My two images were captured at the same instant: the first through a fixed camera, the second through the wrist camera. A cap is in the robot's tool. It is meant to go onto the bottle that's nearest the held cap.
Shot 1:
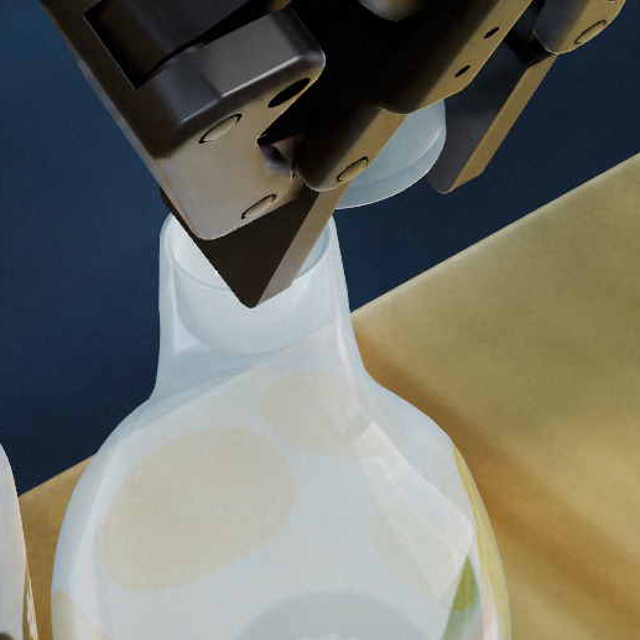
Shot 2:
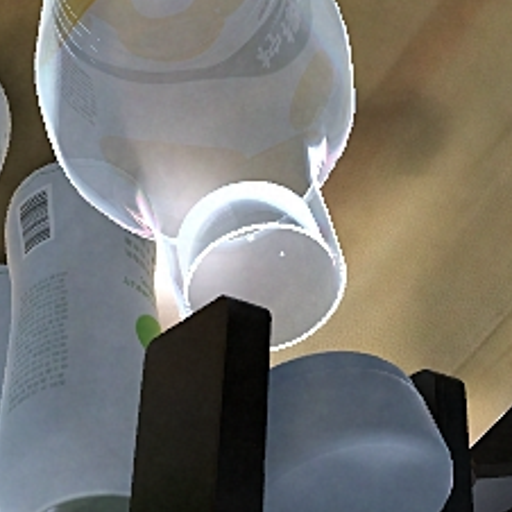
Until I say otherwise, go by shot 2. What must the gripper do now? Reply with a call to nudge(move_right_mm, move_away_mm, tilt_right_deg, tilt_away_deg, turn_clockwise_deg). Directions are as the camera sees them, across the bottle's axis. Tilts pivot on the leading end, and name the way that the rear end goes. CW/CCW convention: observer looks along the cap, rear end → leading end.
nudge(-0.3, -13.1, -2, 2, 0)

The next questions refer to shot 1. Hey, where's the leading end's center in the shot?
(336, 140)

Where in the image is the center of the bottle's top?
(247, 236)

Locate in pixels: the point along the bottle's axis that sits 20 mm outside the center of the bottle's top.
(238, 126)

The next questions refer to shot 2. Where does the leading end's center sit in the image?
(314, 432)

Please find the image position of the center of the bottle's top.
(262, 289)

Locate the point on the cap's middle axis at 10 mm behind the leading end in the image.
(336, 485)

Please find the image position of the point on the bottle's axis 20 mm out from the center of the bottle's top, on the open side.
(296, 387)

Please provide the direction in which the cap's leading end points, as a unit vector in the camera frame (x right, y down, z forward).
[-0.29, -0.39, 0.87]

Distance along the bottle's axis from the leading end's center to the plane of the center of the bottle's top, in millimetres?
16.9 mm

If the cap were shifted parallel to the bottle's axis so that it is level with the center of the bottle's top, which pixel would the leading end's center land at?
(285, 351)

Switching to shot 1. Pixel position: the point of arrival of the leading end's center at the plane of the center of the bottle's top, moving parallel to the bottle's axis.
(342, 233)
